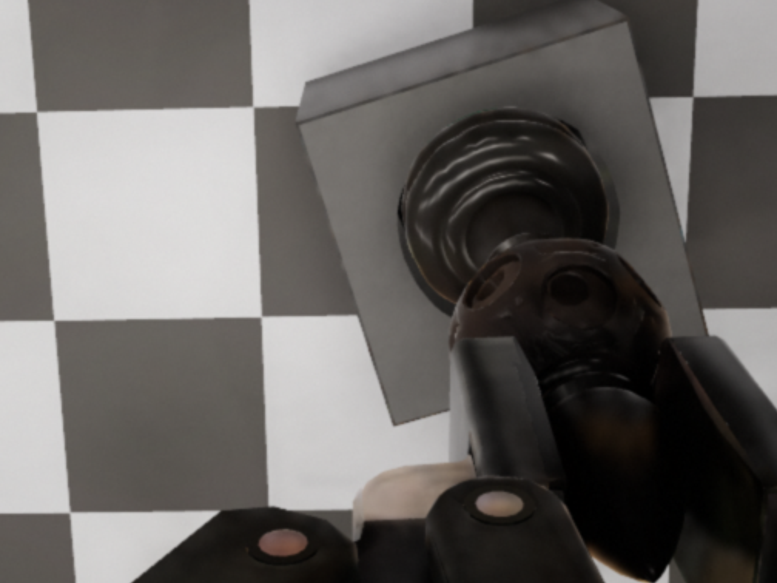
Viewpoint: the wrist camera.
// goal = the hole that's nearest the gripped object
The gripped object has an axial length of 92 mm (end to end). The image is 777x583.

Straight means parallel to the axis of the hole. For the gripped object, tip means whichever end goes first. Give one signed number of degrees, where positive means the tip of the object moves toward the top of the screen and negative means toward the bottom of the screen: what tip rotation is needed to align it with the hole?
-12
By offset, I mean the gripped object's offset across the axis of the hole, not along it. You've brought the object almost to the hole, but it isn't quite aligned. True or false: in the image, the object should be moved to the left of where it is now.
False
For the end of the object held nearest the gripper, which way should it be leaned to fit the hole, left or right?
left
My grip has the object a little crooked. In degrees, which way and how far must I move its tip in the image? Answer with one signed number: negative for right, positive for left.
-4°
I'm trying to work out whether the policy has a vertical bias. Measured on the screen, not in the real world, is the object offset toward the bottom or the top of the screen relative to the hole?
Top
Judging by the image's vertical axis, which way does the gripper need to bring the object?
Down
